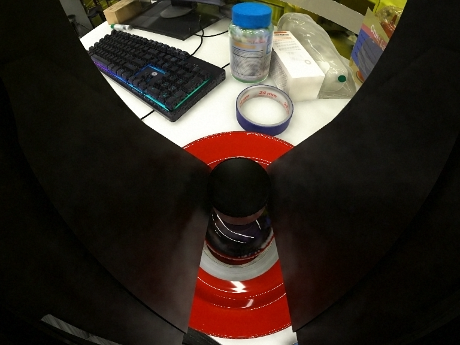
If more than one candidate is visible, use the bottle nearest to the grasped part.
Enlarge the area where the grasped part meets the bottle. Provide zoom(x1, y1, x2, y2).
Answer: zoom(170, 150, 270, 250)
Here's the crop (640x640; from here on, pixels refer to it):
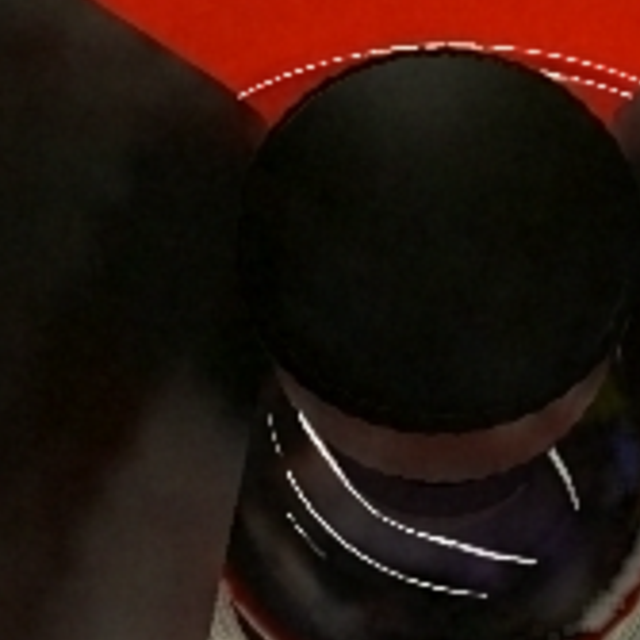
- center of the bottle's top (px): (439, 398)
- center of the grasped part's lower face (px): (442, 312)
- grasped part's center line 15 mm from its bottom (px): (441, 249)
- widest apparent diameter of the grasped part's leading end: 350 px
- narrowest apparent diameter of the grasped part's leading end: 329 px
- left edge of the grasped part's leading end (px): (267, 313)
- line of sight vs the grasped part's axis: 15.9°
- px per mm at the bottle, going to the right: 11.1
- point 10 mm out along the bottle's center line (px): (441, 373)
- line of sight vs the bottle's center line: 11.8°
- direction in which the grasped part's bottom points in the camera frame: [0.04, 0.39, 0.92]
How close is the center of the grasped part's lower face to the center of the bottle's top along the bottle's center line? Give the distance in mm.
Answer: Can't tell exactly when looking along the axis: probably 11 to 24 mm. A look from the side would help.
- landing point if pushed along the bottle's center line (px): (439, 368)
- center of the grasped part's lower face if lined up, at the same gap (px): (442, 346)
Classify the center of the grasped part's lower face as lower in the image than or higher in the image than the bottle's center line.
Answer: higher
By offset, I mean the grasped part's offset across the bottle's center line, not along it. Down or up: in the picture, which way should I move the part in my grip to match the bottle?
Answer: down
